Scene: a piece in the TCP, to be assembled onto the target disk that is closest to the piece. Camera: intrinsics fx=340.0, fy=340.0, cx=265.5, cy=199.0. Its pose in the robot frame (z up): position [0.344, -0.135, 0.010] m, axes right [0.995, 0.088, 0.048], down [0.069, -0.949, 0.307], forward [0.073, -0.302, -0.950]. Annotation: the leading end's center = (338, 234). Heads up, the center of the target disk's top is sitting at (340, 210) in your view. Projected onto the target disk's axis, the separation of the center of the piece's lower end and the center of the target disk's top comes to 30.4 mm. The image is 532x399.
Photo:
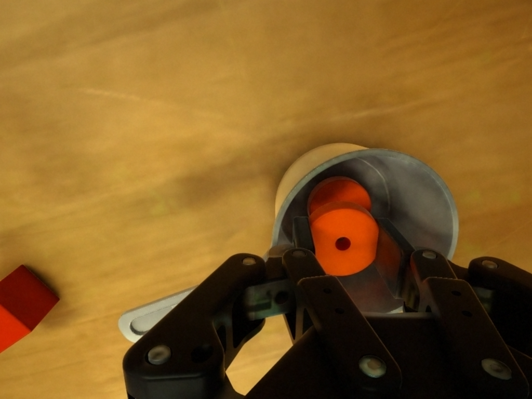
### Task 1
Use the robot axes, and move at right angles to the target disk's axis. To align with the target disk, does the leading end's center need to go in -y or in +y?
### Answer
+y

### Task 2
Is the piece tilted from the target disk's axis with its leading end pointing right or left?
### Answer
Right

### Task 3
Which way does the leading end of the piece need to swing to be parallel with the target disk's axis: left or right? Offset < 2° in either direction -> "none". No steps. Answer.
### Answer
Left

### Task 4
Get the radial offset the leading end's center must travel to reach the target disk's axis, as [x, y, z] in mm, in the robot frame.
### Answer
[8.6, 2.5, 0.0]

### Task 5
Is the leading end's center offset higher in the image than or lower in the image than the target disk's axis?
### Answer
Lower

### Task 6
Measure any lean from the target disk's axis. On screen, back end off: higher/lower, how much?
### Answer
Lower, 4°

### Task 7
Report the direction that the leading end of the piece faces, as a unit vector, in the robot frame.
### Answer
[0.06, 0.08, -1.00]
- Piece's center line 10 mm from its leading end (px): (342, 244)
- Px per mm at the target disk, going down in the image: 1.6
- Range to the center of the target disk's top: 20.5 cm
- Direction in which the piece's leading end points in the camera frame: [0.02, -0.37, 0.93]
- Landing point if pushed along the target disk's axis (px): (325, 213)
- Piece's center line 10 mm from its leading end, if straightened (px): (344, 242)
